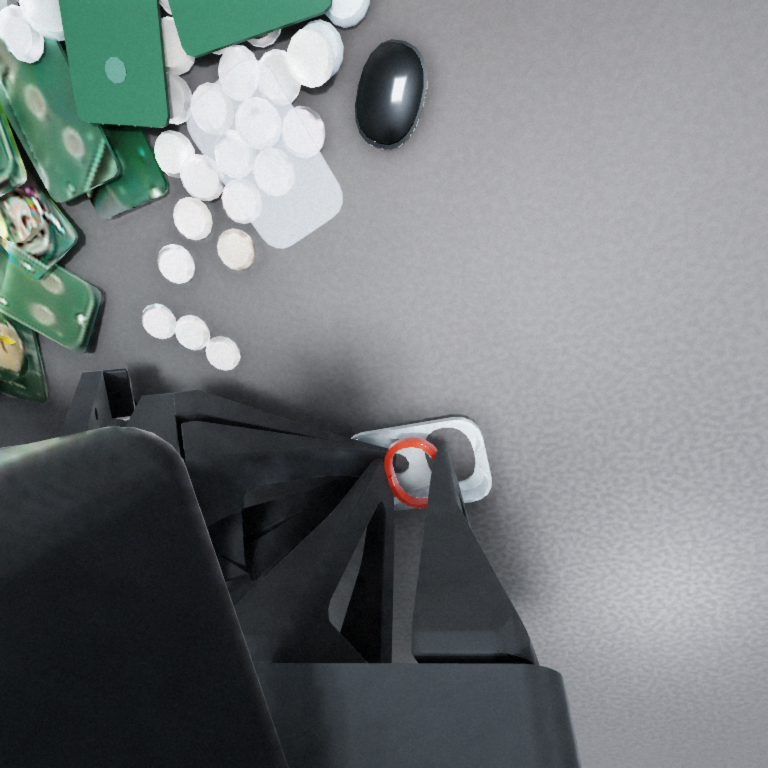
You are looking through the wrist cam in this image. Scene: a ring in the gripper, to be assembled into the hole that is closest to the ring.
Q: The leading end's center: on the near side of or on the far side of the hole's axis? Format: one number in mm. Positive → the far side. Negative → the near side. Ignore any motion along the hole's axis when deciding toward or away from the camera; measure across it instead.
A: -2.2
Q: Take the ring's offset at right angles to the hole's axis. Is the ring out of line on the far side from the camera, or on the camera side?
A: On the camera side, 2.2 mm.
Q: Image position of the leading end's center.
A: (416, 470)
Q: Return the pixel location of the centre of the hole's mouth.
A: (417, 468)
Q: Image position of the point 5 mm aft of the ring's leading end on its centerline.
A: (414, 478)
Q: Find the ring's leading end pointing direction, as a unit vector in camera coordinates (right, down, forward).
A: [0.21, -0.36, 0.91]
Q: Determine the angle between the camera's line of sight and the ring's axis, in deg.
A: 34°
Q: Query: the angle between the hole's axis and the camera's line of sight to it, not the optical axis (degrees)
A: 34°
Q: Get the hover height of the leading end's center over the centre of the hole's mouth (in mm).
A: 4.7 mm
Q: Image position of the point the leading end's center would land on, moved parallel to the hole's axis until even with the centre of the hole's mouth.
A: (417, 463)
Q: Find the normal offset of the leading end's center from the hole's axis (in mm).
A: 2.2 mm
